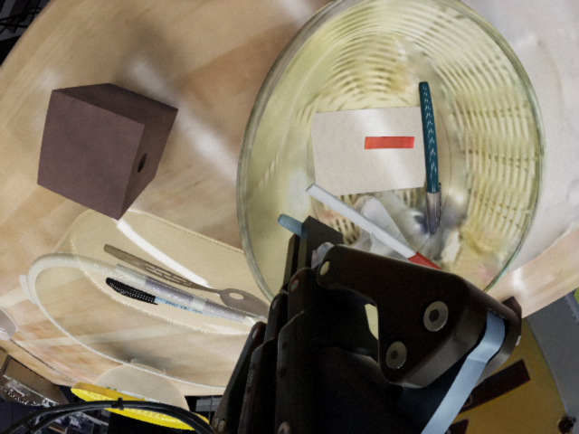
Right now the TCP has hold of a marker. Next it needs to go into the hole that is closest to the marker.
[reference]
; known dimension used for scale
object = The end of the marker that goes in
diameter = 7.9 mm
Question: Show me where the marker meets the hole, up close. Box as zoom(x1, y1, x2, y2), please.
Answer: zoom(100, 80, 360, 340)
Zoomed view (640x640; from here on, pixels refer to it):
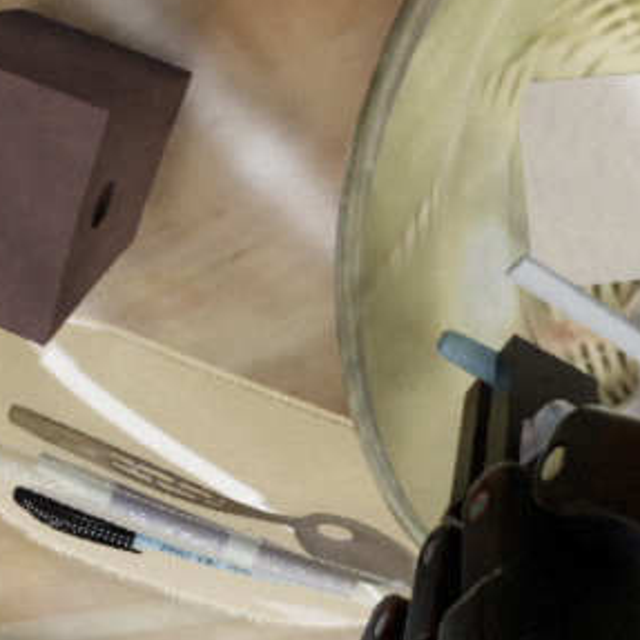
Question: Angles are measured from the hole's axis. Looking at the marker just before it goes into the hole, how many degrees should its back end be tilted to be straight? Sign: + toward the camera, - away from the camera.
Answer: -6°
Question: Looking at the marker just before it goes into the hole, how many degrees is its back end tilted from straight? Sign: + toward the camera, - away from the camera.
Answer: +6°
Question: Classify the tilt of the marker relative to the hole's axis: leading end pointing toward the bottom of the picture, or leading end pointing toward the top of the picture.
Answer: up
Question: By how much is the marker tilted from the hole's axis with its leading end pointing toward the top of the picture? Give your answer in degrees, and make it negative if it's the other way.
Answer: 7
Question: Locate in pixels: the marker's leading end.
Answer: (440, 339)
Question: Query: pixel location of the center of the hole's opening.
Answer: (103, 204)
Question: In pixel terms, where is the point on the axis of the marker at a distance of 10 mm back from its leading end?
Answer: (482, 362)
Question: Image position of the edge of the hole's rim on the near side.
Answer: (97, 202)
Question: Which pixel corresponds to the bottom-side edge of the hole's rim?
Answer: (93, 229)
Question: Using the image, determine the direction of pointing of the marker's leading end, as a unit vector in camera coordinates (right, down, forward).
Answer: [-0.86, -0.47, -0.20]
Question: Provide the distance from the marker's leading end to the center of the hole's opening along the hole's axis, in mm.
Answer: 72.8 mm
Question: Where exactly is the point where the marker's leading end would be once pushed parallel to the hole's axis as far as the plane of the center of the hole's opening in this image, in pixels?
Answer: (100, 203)
